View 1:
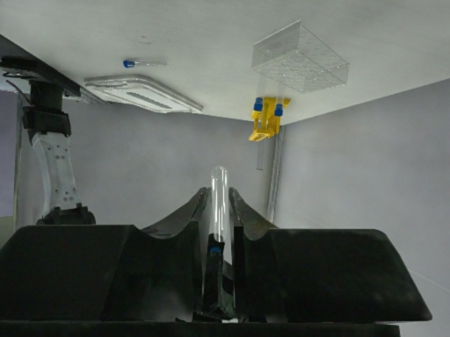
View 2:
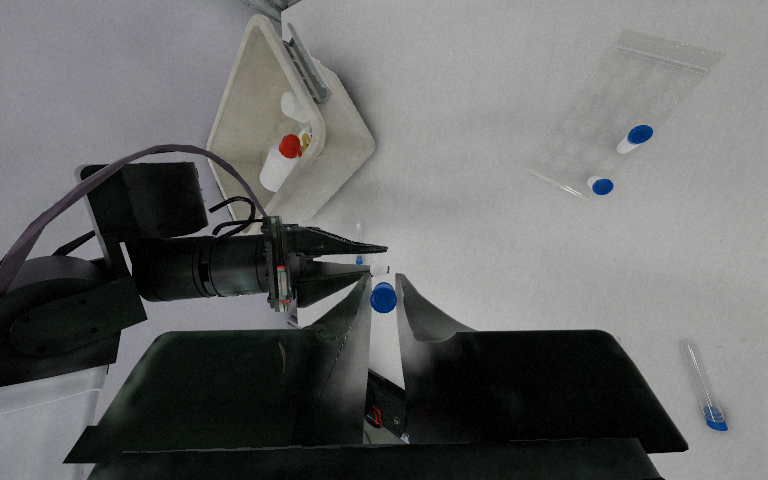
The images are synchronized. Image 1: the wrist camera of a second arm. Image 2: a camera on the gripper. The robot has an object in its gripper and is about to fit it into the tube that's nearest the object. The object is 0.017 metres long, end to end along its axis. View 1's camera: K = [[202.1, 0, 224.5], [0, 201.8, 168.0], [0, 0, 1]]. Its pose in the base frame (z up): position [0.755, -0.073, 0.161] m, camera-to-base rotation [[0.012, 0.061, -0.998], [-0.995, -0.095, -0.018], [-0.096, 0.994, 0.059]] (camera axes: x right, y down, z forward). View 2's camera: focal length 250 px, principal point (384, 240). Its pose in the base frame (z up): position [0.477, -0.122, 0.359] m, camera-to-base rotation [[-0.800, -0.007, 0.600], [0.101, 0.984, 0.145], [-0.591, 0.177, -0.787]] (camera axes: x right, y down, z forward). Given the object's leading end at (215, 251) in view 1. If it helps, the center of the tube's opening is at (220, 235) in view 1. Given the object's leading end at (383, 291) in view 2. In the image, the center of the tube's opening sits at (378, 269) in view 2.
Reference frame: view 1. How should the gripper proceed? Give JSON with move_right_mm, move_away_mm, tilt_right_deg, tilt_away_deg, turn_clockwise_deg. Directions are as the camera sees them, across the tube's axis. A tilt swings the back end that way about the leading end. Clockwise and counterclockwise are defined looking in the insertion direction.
{"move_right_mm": 5.7, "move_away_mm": -4.2, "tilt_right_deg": 0, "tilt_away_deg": 0, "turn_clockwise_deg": 0}
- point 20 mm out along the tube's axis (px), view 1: (221, 247)
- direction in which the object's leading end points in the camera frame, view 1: [0.00, -0.77, -0.64]
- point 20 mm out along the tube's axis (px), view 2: (377, 275)
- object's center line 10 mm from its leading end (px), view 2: (383, 296)
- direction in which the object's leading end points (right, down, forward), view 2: [0.01, -0.07, 1.00]
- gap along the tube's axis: 33.6 mm
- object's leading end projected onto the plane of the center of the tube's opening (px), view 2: (384, 278)
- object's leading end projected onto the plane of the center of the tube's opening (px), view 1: (214, 232)
